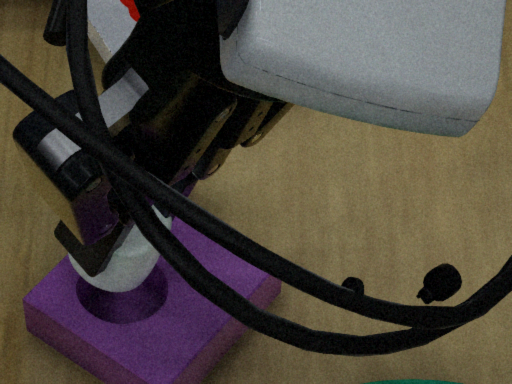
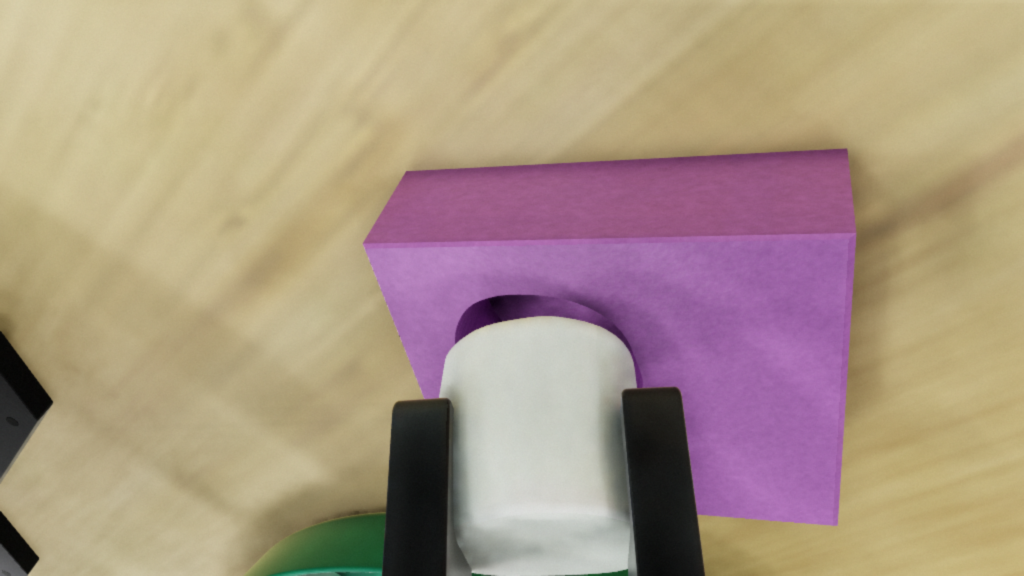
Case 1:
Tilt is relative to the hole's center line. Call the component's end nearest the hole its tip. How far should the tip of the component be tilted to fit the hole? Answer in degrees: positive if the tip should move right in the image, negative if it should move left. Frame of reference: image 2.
+16°

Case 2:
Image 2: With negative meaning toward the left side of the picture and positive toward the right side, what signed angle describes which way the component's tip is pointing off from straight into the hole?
-16°

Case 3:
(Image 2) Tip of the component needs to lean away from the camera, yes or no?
Yes

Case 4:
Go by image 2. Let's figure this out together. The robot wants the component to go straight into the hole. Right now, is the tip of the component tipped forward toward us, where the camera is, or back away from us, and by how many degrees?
Forward toward us, 13 degrees.

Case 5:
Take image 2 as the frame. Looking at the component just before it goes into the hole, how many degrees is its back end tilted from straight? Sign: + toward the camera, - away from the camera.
-13°

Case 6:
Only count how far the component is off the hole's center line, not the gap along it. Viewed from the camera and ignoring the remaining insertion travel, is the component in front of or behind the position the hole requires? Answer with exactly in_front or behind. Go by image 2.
in_front
